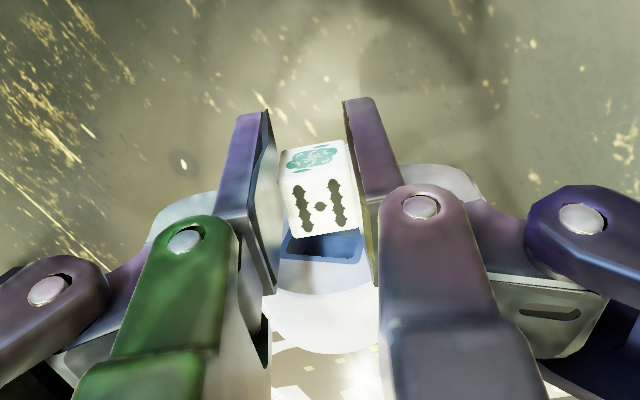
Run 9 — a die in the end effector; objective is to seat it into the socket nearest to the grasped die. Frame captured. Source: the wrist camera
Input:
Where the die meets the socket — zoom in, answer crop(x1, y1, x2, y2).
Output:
crop(250, 110, 420, 280)
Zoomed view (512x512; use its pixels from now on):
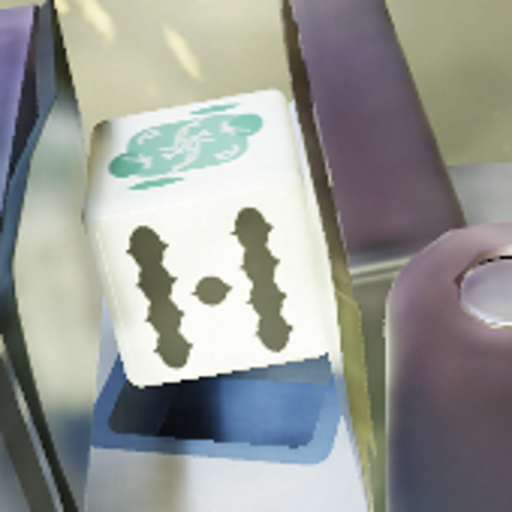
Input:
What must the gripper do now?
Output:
Tilt the die's back end 5° nearer to the camera, pivoting on its leading end. Roll it 18° clockwise, as seen from its back end. Move the die 0.5 mm to the left. Then guide it straight in.
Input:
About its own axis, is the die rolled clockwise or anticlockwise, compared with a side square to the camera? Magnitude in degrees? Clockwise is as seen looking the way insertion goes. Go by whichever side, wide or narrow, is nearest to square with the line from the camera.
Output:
Clockwise, 4°
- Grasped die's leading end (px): (227, 319)
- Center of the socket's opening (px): (231, 366)
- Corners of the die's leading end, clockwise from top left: (133, 282), (315, 251), (336, 360), (129, 395)
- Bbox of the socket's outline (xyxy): [101, 296, 351, 449]
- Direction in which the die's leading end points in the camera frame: [0.18, 0.83, 0.52]
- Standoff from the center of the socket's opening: 5.2 mm
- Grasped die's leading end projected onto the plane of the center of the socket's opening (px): (237, 367)
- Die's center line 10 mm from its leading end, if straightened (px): (207, 218)
